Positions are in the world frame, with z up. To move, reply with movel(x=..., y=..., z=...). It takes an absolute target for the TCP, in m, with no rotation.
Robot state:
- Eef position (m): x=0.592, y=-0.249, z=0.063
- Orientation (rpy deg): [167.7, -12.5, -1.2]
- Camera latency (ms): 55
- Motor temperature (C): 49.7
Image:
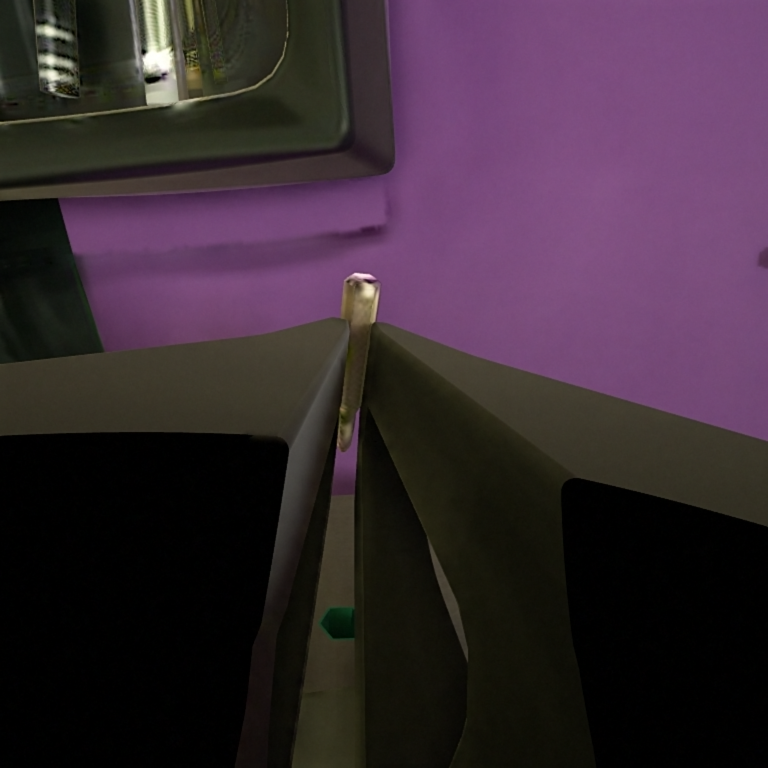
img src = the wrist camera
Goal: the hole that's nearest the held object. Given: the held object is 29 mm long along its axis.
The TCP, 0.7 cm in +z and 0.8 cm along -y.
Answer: movel(x=0.592, y=-0.257, z=0.070)
